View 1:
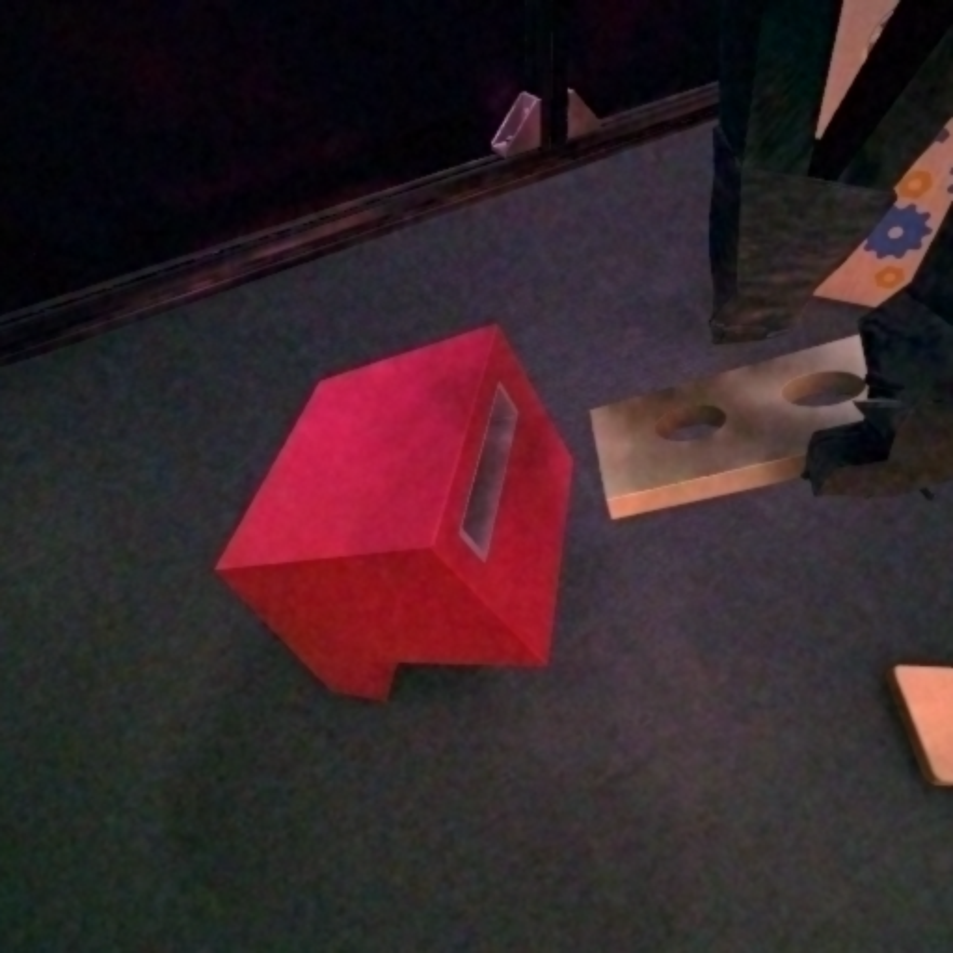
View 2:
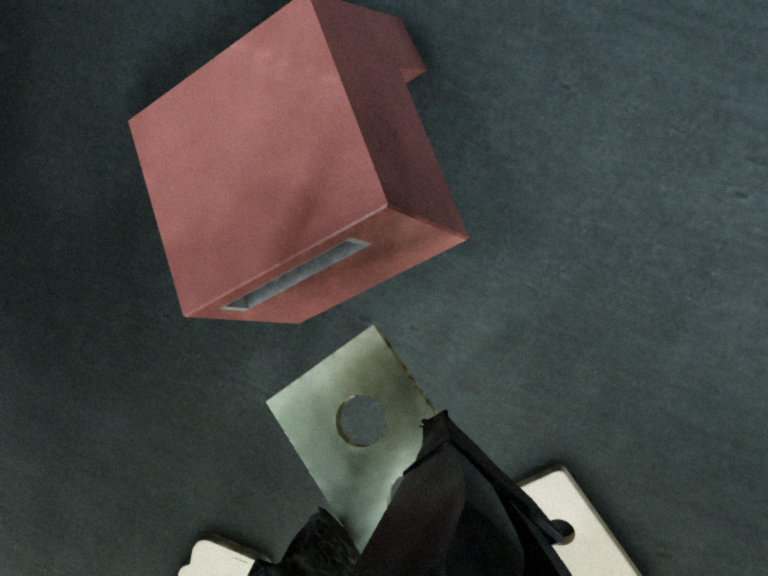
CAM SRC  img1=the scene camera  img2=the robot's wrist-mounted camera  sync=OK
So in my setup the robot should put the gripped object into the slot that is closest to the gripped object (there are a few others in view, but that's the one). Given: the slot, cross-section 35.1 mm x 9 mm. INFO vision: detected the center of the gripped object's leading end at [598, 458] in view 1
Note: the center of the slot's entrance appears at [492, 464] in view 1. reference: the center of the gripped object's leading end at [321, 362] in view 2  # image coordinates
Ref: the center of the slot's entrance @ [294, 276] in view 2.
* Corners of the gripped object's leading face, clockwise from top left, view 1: [588, 409], [593, 427], [611, 520], [605, 499]
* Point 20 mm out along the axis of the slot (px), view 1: [593, 446]
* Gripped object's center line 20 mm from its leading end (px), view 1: [719, 428]
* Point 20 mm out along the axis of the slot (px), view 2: [321, 358]
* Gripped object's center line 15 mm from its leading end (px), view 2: [357, 419]
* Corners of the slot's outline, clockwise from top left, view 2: [224, 306], [346, 240], [366, 246], [248, 308]
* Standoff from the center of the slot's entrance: 20.5 mm
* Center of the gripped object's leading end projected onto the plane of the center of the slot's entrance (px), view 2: [293, 280]
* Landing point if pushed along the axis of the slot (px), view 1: [495, 476]

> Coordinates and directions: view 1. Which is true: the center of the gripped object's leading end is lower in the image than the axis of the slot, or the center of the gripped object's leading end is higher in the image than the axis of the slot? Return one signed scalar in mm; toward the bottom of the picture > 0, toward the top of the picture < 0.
2.3

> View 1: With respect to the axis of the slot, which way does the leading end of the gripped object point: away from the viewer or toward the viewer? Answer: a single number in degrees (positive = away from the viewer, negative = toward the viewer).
-14

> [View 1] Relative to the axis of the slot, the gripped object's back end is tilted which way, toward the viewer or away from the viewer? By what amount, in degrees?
14 degrees away

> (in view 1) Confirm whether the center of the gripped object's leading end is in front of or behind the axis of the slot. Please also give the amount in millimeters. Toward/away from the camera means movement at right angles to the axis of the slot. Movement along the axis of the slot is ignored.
0.4 mm behind

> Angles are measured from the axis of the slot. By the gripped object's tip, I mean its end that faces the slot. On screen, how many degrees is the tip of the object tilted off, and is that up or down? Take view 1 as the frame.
4°, down

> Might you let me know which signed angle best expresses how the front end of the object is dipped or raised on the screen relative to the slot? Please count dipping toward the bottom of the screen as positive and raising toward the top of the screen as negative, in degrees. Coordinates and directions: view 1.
+4°

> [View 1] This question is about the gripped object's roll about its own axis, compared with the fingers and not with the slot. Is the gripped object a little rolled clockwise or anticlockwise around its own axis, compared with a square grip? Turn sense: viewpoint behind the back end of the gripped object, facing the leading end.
Clockwise

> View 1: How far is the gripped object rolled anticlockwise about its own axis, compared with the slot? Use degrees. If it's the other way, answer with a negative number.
-14

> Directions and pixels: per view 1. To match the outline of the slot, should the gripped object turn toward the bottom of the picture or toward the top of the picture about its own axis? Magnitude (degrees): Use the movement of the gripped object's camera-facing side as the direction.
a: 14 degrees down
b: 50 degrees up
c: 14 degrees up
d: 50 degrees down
a
